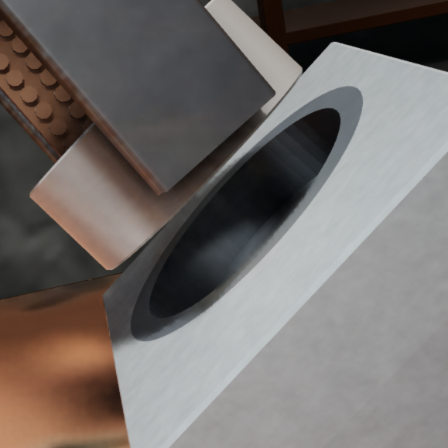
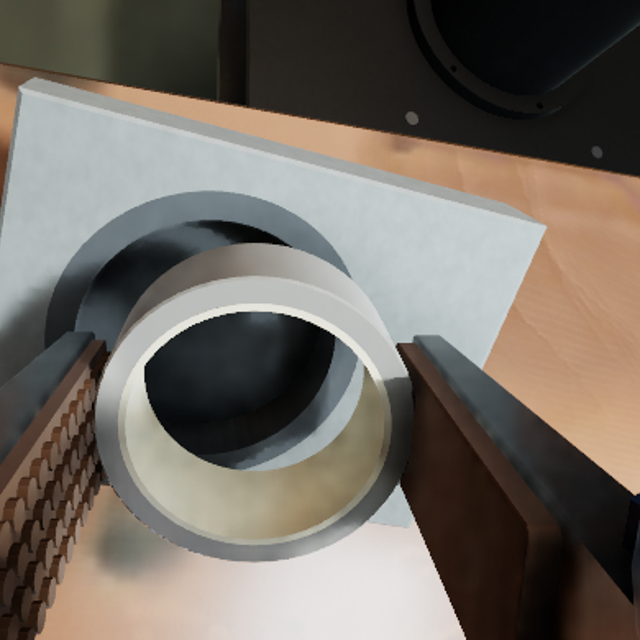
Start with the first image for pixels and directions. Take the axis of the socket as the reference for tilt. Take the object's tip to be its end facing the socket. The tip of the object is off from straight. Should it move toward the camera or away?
away

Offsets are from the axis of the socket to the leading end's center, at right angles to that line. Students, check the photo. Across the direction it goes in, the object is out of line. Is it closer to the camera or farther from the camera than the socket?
Closer

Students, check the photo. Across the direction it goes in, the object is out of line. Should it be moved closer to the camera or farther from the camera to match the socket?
Farther

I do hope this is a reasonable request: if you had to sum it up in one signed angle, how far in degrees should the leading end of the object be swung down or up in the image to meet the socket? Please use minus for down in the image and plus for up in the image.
+2.4°

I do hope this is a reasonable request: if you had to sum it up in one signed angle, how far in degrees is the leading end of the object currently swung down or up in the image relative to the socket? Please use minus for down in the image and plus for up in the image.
-2.4°
